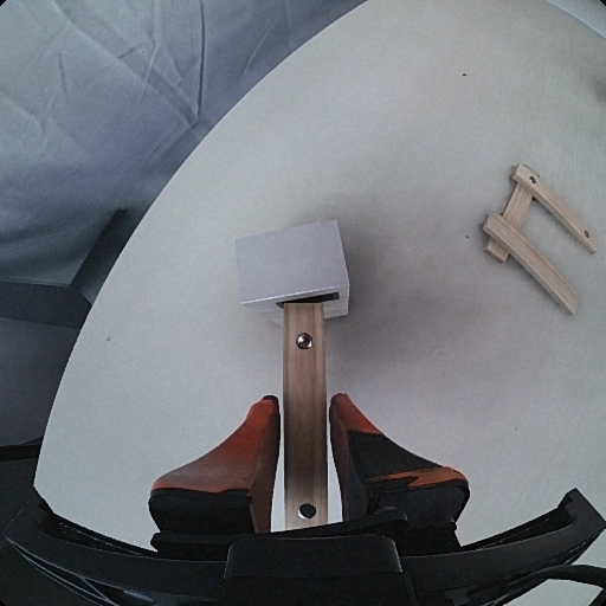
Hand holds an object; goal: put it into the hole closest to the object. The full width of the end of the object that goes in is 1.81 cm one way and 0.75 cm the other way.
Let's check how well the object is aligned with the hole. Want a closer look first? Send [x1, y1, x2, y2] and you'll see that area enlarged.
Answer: [200, 230, 410, 440]
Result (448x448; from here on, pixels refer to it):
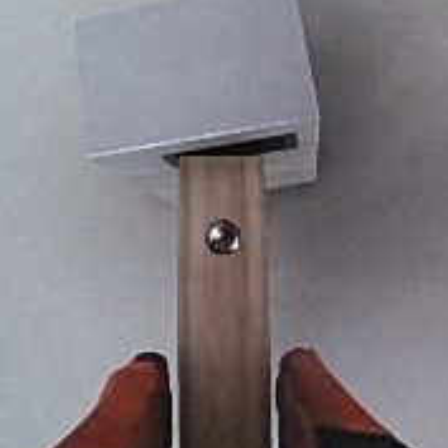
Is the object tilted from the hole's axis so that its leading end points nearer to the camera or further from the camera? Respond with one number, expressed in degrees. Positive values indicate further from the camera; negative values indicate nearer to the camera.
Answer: 9
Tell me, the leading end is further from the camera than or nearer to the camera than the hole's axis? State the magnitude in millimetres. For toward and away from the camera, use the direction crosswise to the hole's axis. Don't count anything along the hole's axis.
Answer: Unclear from this view: probably between 2 mm nearer and 10 mm further. A closer look or another angle would help.
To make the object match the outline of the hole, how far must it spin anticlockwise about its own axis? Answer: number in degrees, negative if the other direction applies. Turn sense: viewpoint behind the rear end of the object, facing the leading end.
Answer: 11
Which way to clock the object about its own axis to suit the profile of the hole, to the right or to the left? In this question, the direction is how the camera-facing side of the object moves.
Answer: Left
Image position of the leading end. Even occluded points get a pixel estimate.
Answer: (220, 161)
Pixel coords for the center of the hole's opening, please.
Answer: (231, 151)
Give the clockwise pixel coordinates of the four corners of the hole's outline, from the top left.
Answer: (172, 154), (284, 135), (287, 148), (184, 165)
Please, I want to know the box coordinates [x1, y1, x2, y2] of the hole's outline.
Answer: [172, 135, 287, 165]
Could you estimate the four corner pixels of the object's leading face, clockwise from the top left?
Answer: (178, 155), (263, 155), (260, 167), (179, 167)
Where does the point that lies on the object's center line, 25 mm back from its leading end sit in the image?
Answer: (222, 274)
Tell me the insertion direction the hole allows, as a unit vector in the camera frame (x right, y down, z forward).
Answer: [-0.14, -0.97, 0.21]
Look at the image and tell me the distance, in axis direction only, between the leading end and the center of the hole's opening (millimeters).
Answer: 2 mm
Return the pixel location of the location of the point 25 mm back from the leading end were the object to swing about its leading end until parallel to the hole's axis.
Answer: (237, 274)
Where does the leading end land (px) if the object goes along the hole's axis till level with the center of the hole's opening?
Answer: (219, 153)
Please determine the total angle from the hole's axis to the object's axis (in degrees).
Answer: 12 degrees
